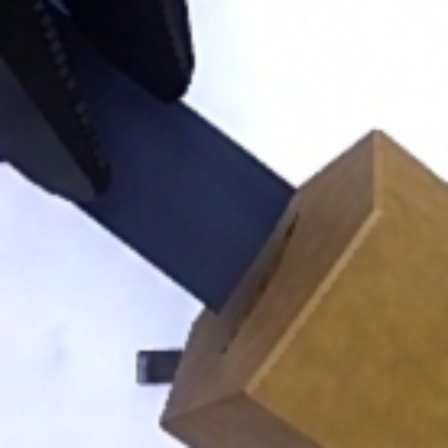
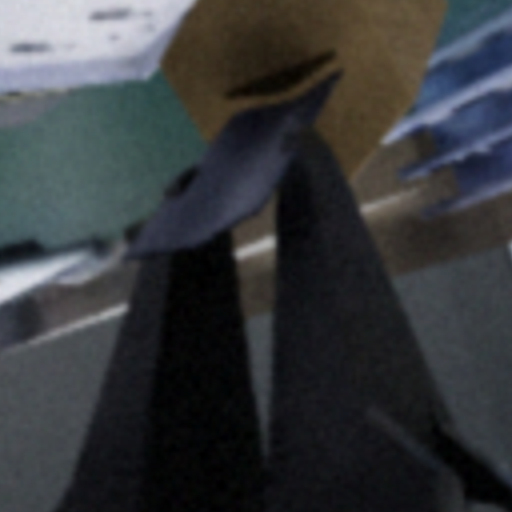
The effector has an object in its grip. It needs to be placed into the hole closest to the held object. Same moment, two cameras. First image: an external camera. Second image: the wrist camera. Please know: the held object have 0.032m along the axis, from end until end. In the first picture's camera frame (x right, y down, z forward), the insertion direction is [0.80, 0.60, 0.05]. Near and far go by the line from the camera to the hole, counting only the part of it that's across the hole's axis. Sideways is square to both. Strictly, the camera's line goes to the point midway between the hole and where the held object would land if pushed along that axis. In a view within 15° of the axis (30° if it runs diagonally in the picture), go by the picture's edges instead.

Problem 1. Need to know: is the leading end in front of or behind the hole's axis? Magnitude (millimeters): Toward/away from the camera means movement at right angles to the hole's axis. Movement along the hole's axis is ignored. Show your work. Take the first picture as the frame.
The first picture: leading end at (263, 247), hole at (268, 275)
The second picture: leading end at (290, 96), hole at (281, 82)
Let g be the gap along the axis, d the offset away from the first picture's camera, and s the offset downward in the first picture
s ≈ -1.7 mm
In the first picture it looks 1.9 mm out along the axis: 0.97 g + 0.25 d = 1.9
In the second picture it looks 0.8 mm out along the axis: 0.56 g - 0.75 d + 0.36 s = 0.8
Solving: g = 2.0 mm, d = -0.4 mm
=> in front, 0.4 mm
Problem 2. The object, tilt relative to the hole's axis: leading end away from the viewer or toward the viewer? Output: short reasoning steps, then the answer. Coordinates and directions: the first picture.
If it were straight, the object would be seen about 77° from end-on
It's seen about 83° from end-on
Its back end leans 83 - 77 = 6° away from the viewer, so its leading end points toward the viewer
=> toward
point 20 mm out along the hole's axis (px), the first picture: (85, 140)
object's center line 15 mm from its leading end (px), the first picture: (127, 142)
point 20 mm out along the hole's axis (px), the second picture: (222, 176)
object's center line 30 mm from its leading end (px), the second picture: (198, 232)
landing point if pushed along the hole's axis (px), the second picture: (295, 87)
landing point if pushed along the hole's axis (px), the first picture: (281, 260)
